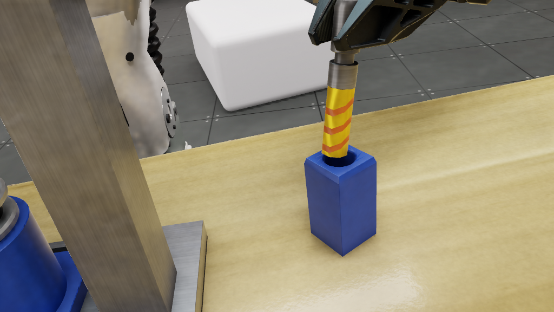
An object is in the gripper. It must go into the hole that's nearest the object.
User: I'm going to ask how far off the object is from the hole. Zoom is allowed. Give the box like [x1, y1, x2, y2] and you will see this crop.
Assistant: [250, 60, 400, 210]
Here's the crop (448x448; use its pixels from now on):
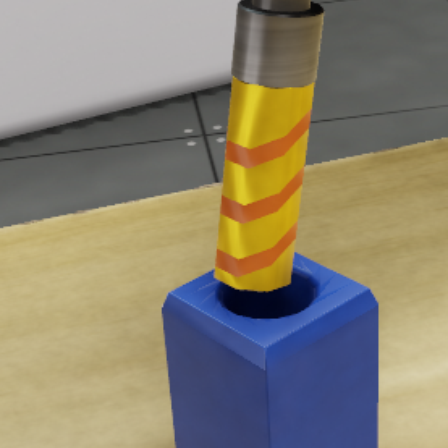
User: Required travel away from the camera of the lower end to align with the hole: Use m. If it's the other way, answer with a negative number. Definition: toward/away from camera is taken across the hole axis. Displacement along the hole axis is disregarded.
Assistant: +0.002
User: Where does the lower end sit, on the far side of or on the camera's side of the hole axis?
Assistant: Camera's side
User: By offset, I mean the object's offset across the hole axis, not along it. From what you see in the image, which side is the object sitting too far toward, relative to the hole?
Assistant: The left
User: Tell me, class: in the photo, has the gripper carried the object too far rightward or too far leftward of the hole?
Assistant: It has carried it too far leftward.
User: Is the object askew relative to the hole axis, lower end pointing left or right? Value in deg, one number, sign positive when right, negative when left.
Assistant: -8
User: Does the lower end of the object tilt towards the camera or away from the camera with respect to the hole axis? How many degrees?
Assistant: Towards, 8°
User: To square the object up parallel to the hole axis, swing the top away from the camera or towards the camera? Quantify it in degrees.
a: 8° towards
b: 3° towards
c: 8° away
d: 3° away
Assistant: a
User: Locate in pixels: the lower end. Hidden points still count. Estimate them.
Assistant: (251, 275)
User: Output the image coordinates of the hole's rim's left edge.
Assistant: (218, 292)
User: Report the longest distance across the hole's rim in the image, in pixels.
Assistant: 97 px
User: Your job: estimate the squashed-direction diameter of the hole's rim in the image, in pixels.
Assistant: 52 px
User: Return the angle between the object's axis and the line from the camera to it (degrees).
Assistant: 66°
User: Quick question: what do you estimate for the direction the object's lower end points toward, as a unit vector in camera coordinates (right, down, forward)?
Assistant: [-0.04, 0.90, 0.42]
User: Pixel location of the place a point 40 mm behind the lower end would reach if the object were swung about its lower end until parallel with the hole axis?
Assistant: (237, 26)
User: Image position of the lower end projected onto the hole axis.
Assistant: (266, 267)
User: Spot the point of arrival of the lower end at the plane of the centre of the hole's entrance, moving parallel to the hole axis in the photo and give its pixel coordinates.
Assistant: (253, 298)
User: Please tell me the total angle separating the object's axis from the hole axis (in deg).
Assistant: 11°
